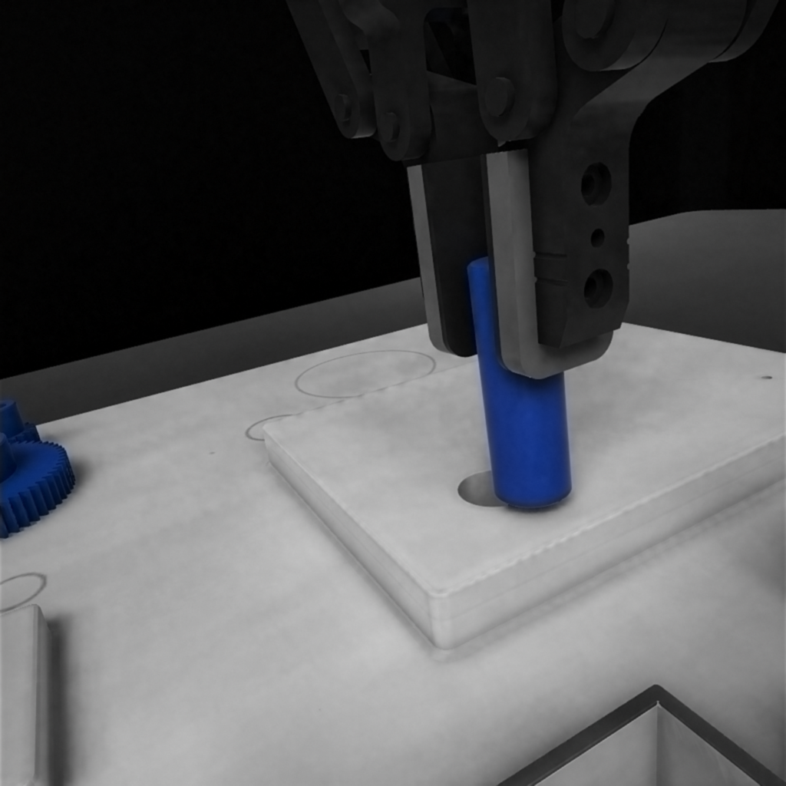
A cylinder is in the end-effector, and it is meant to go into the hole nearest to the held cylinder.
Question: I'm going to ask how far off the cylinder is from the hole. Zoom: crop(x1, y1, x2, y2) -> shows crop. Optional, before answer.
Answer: crop(390, 330, 670, 610)
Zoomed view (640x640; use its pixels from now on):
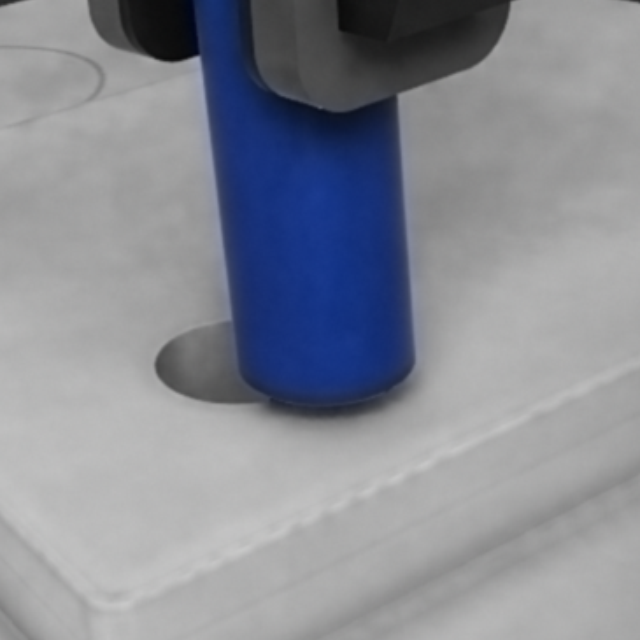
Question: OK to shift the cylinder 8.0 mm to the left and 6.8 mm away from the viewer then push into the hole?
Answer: Yes. It's already straight, so go ahead.
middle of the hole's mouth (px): (240, 358)
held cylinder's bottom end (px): (325, 362)
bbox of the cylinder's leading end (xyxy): [238, 320, 416, 409]
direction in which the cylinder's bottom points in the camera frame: [0.16, 0.93, 0.34]
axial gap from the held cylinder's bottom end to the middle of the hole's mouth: 2.9 mm
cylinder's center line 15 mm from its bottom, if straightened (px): (316, 215)
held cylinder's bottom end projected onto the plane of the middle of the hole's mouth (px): (327, 389)
